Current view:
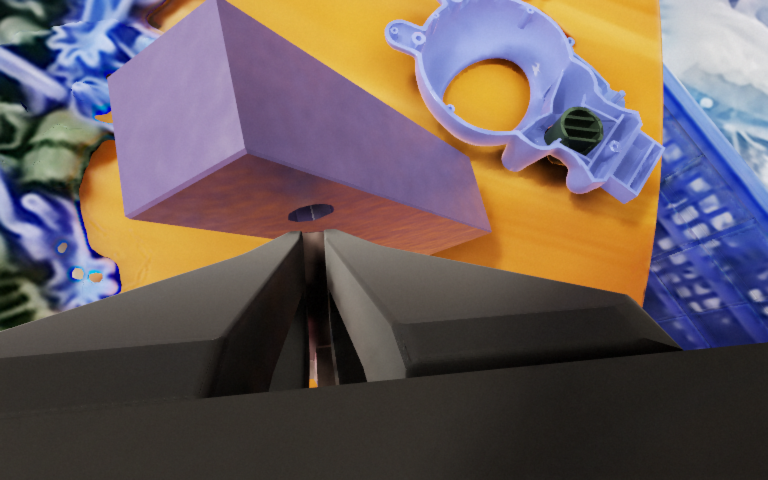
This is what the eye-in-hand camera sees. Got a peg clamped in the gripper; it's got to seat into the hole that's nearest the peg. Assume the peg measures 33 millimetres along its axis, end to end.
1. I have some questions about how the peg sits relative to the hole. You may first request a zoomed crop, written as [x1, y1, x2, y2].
[230, 150, 450, 370]
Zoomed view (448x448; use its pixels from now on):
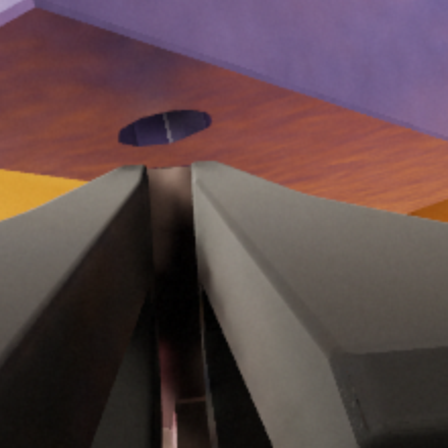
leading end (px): [169, 167]
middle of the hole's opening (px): [164, 128]
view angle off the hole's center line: 71.4°
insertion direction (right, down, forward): [-0.24, -0.94, 0.24]
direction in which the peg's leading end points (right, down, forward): [-0.06, -1.00, -0.04]
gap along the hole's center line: 4.2 mm
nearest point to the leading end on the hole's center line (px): [173, 166]
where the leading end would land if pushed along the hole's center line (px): [161, 129]
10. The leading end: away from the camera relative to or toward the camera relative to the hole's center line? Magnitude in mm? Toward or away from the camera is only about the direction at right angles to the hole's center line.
toward, 0.1 mm
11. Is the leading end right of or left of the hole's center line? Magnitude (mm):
left, 0.3 mm
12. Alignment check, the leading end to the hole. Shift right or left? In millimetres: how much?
right, 0.3 mm
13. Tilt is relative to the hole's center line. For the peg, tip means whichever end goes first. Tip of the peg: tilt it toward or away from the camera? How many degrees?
Away, 17.8°
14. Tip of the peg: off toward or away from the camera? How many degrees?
Toward, 17.8°
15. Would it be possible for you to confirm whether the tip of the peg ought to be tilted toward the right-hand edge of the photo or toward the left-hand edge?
It ought to be tilted toward the left-hand edge.
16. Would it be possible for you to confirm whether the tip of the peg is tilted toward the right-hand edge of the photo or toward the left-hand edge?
It is tilted toward the right-hand edge.
